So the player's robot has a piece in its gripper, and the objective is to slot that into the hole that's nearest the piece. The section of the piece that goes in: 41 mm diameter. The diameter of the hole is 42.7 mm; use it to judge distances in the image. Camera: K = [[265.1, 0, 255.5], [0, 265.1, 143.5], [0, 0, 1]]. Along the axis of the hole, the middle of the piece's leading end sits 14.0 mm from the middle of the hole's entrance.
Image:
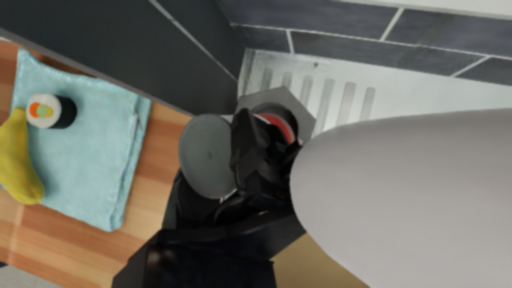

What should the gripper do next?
Tilt the piece's tail end 21° to the right and 8° toward the top of the picture, pivoting on its leading end. Move the piece 1.7 mm to the left and 9.7 mm toward the top of the picture. Then guide it straight in.
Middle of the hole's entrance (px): (269, 130)
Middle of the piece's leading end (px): (268, 143)
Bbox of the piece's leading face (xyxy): [244, 113, 295, 172]
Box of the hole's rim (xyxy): [241, 102, 298, 159]
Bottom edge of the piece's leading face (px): (270, 172)
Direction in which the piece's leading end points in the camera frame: [0.54, -0.11, 0.84]
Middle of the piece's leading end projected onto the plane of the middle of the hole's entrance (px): (271, 143)
